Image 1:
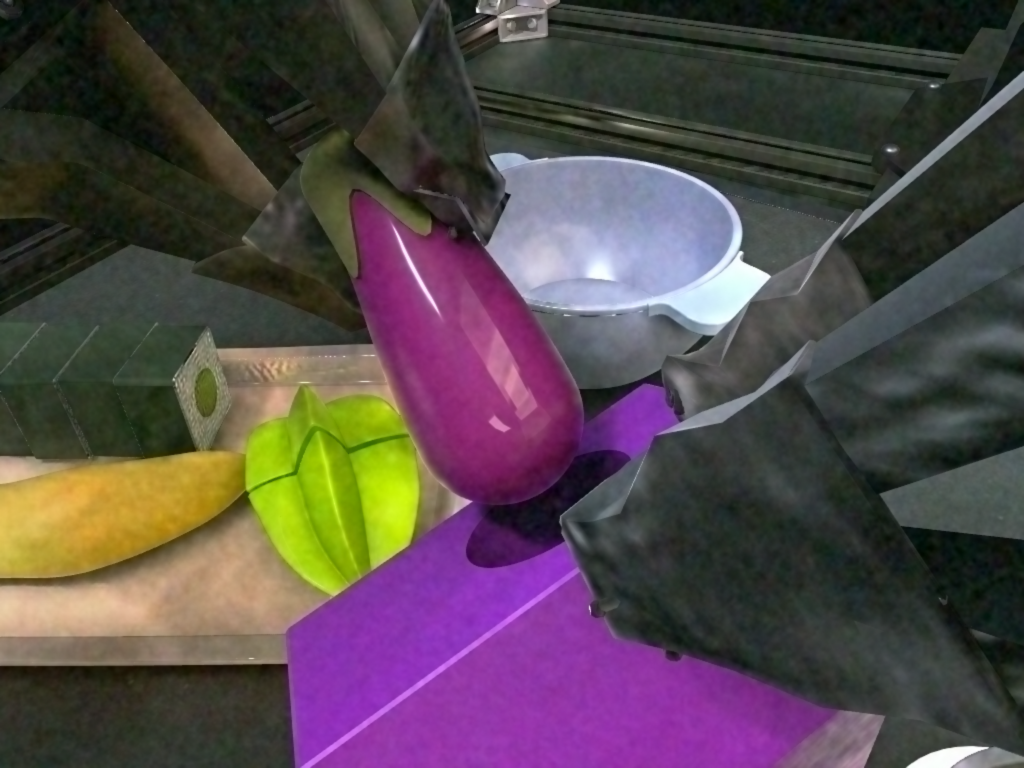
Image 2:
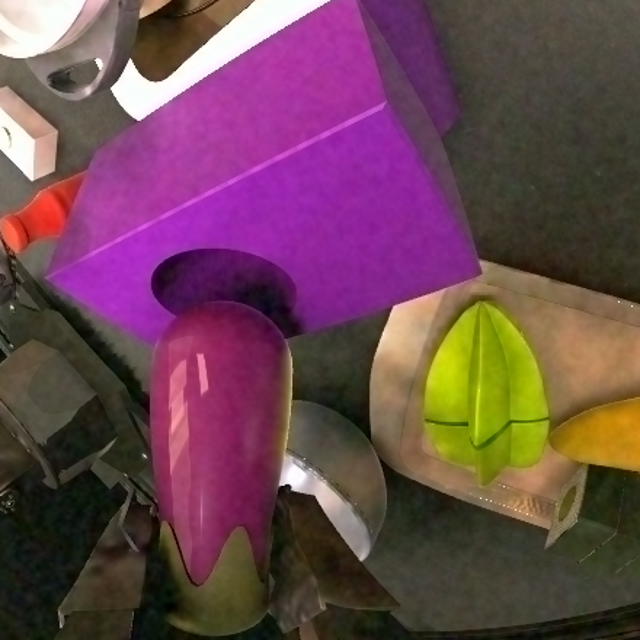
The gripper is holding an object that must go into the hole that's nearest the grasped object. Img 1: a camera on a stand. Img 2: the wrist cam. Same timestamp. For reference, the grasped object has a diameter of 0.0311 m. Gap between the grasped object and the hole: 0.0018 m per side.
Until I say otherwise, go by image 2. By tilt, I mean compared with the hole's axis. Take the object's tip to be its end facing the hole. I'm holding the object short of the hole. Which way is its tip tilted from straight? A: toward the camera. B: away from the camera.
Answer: A
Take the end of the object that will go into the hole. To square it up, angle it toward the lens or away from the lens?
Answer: Away from the lens
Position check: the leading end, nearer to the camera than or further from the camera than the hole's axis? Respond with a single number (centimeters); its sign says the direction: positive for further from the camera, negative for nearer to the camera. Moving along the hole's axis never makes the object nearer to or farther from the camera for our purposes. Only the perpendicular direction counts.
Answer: 0.01
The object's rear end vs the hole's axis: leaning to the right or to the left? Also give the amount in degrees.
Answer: right, 4.1°
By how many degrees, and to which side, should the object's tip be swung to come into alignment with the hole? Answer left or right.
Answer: 4.1 degrees, right
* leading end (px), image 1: [538, 493]
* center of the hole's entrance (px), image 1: [547, 505]
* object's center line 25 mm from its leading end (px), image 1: [472, 372]
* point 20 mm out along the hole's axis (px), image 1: [492, 414]
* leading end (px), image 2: [224, 304]
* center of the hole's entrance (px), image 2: [223, 294]
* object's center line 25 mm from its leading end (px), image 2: [220, 412]
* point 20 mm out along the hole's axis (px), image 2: [214, 371]
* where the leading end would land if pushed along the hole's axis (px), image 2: [225, 294]
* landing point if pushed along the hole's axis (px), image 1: [545, 505]
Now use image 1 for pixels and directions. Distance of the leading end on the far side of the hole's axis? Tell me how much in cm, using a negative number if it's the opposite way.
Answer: 0.04
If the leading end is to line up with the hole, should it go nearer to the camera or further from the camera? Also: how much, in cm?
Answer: nearer, 0.04 cm
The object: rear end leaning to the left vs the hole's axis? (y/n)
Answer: no
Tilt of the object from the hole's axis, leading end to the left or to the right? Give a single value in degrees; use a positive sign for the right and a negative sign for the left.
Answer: -3.3
